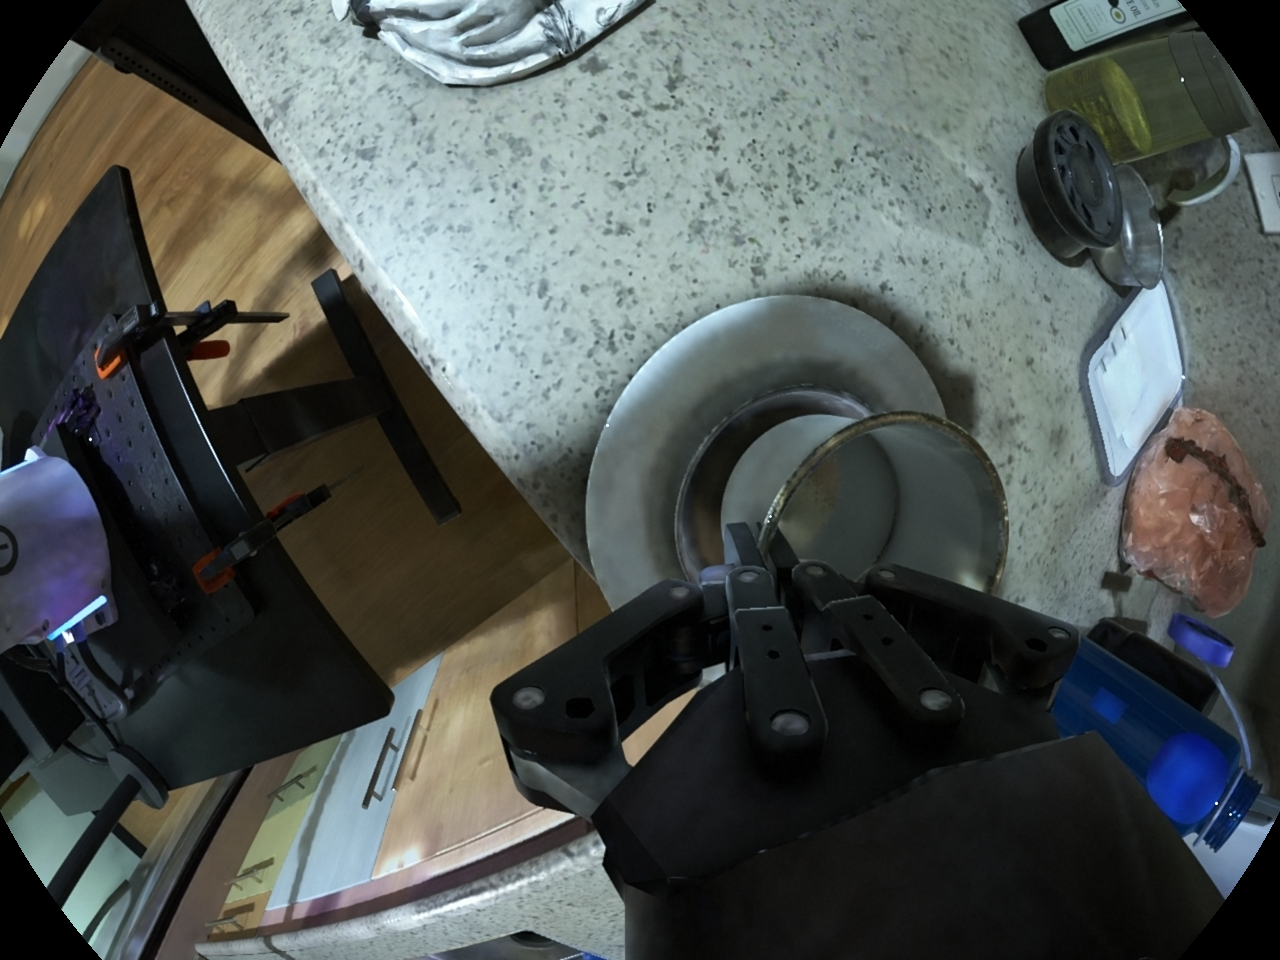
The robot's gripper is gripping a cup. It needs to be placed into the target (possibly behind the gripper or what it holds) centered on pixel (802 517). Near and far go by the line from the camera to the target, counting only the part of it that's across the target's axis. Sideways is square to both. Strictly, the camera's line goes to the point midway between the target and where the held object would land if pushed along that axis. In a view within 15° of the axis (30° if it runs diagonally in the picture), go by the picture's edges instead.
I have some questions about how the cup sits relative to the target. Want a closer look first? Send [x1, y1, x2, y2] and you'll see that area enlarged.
[630, 240, 1060, 670]
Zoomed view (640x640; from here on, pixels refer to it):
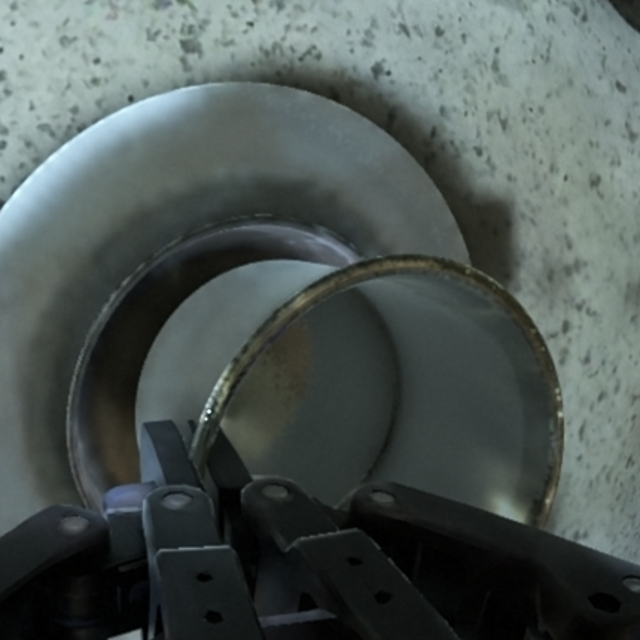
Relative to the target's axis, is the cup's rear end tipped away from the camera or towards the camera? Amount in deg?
towards, 8 degrees
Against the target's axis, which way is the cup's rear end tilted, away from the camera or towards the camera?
towards
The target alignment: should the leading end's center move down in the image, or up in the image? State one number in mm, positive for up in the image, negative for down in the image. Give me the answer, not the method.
-5.0
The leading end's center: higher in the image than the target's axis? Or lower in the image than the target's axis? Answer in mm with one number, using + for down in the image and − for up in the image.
-5.0
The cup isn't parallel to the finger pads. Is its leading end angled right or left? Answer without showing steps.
left
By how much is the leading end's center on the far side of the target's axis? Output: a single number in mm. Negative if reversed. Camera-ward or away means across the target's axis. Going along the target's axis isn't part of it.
-6.6
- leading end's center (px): x=275, y=406
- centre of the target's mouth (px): x=257, y=412
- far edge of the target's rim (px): x=369, y=490
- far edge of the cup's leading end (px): x=371, y=474
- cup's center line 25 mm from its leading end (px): x=306, y=426
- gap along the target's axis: 17.4 mm
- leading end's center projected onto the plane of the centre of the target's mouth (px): x=252, y=390
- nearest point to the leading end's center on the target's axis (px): x=280, y=429
